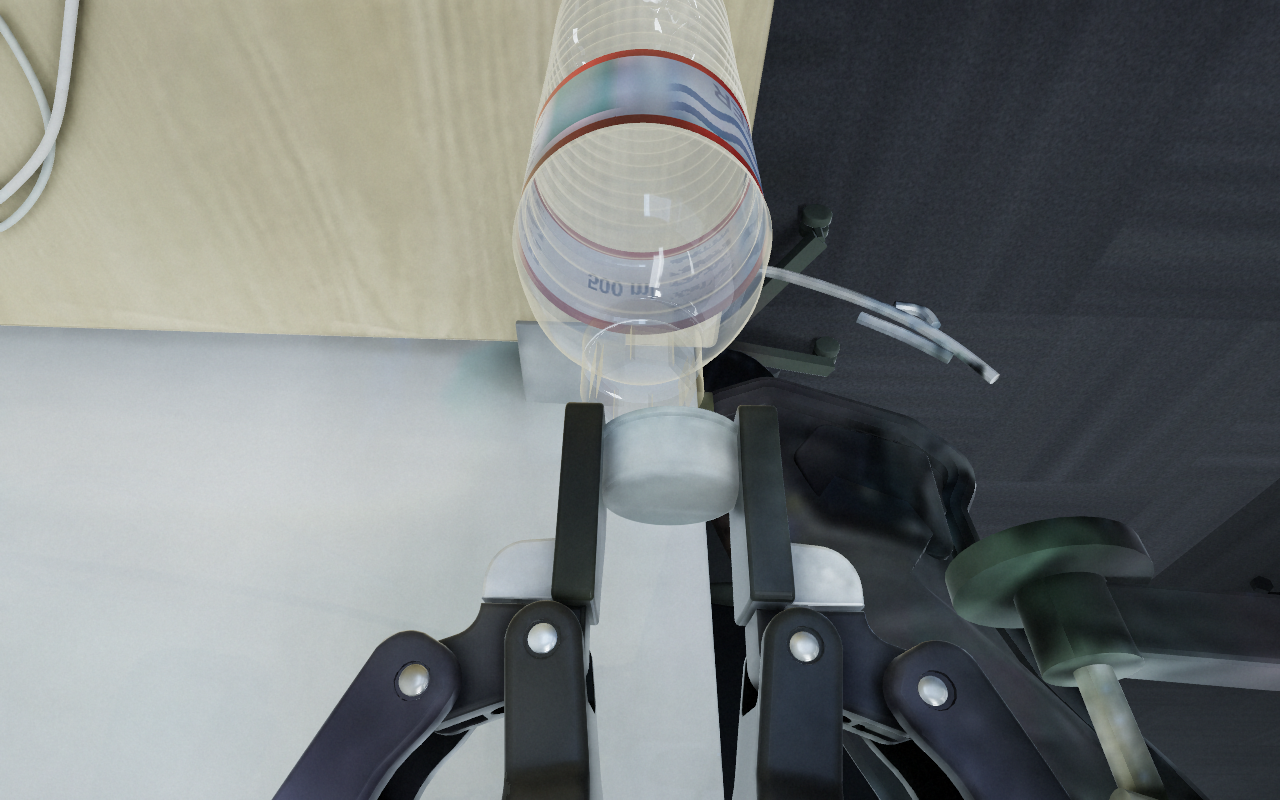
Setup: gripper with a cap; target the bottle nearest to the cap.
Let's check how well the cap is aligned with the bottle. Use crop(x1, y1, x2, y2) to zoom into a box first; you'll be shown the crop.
crop(520, 310, 810, 600)
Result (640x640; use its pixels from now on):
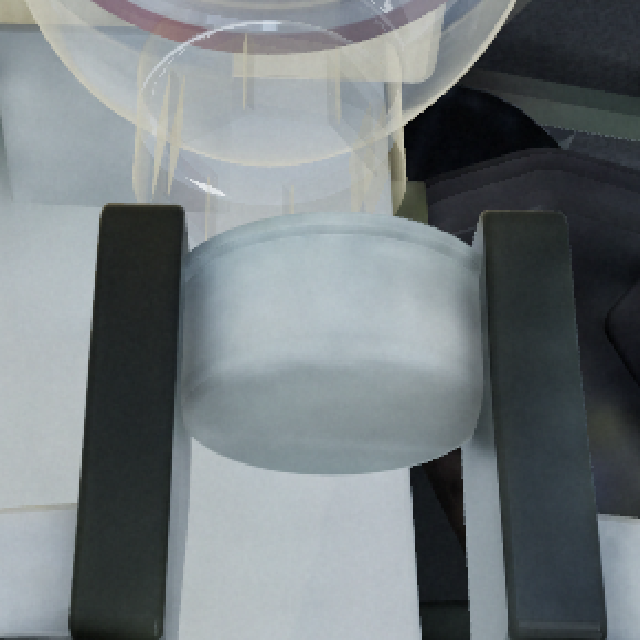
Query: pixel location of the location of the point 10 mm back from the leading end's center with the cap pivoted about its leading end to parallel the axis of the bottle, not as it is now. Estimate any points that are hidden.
x=334, y=387
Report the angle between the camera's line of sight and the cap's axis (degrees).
62
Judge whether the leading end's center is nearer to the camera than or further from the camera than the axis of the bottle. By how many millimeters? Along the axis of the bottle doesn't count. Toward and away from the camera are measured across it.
3.3 mm further
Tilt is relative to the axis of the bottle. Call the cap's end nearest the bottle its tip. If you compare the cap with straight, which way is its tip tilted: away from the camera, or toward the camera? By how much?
Toward the camera, 10 degrees
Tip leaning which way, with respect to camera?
Toward the camera.
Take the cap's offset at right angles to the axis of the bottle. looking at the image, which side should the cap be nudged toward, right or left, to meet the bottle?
left
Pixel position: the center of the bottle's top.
x=269, y=186
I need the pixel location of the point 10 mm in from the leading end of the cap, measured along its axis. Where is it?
x=332, y=396
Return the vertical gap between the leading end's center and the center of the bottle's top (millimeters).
10.0
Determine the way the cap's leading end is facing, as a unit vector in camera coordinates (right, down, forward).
[0.01, -0.85, 0.53]
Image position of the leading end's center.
x=331, y=294
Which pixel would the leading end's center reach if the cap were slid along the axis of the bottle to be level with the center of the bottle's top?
x=328, y=209
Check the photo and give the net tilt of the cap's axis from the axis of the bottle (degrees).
10
